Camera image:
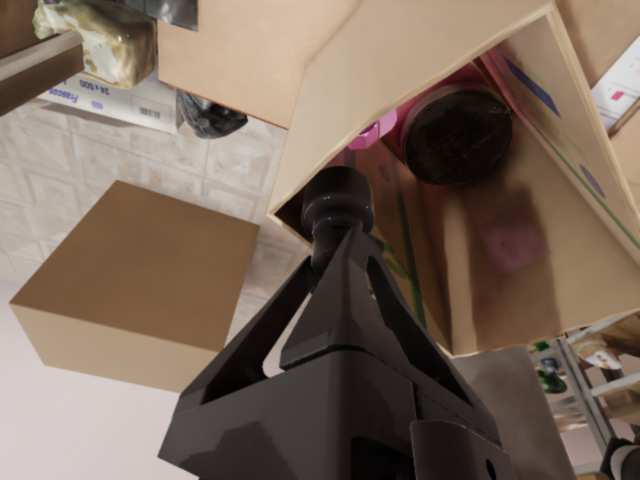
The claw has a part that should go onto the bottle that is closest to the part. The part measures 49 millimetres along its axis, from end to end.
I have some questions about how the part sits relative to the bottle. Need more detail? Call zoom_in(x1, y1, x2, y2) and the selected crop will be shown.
zoom_in(190, 40, 440, 290)
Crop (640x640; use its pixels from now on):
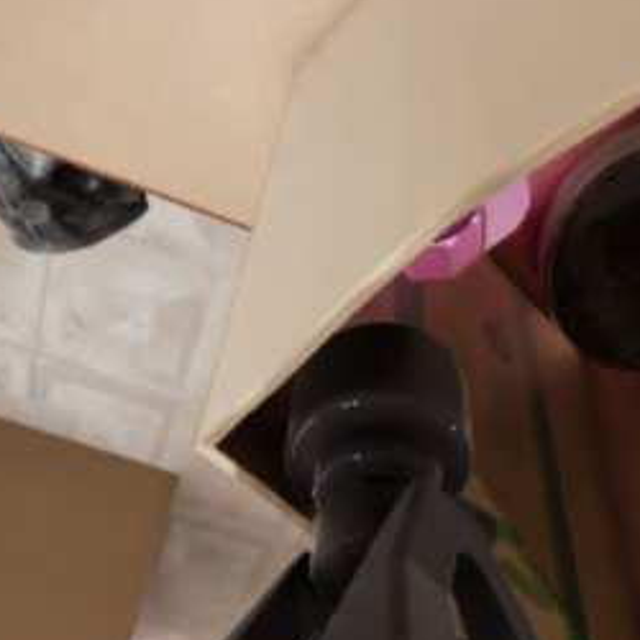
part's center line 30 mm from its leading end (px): (376, 498)
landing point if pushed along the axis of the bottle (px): (391, 241)
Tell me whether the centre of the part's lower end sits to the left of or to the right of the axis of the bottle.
left
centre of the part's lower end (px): (380, 396)
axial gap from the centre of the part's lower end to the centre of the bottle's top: 65.5 mm
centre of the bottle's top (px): (431, 236)
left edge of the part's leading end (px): (295, 395)
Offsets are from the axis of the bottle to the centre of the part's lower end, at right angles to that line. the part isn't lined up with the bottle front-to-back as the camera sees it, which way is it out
back, away from the camera
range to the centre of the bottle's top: 23.1 cm
